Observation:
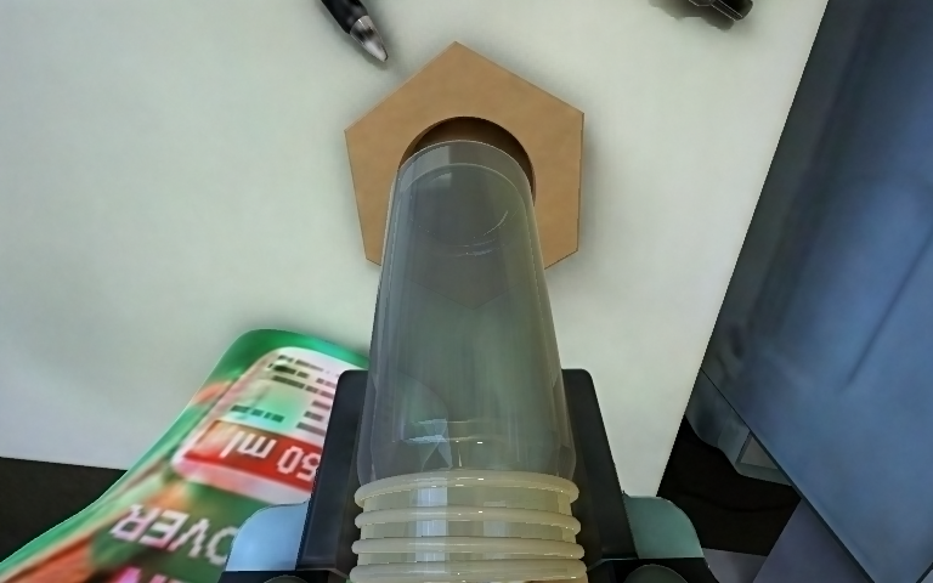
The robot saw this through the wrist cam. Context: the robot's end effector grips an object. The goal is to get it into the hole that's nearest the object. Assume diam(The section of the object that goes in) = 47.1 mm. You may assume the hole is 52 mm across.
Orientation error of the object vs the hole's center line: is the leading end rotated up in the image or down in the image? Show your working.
Leading end at (460, 197)
50 mm back along its center line: (463, 322)
If it were straight, that would be at (440, 234)
The difference has a component of 98.2 px down in the image
At about 3.72 px/mm, that's 98.2 / 3.72 = 26.4 mm
Its rear end leans asin(26.4 / 50) = 32° that way, so its leading end points up in the image
Answer: Up
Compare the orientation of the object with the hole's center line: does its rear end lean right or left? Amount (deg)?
Right, 5 deg
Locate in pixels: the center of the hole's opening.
(465, 192)
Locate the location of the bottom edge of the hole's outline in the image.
(465, 259)
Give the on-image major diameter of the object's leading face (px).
136 px
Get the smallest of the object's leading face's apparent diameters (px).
105 px
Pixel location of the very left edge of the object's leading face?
(393, 200)
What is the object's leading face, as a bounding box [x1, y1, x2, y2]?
[392, 137, 528, 242]
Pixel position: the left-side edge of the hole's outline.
(395, 191)
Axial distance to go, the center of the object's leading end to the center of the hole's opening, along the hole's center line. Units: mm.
Unclear when looking along the axis: about 7 to 23 mm. A side view would help.
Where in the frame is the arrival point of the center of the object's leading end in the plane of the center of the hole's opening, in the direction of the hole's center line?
(463, 191)
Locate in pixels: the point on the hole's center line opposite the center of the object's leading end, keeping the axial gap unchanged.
(462, 198)
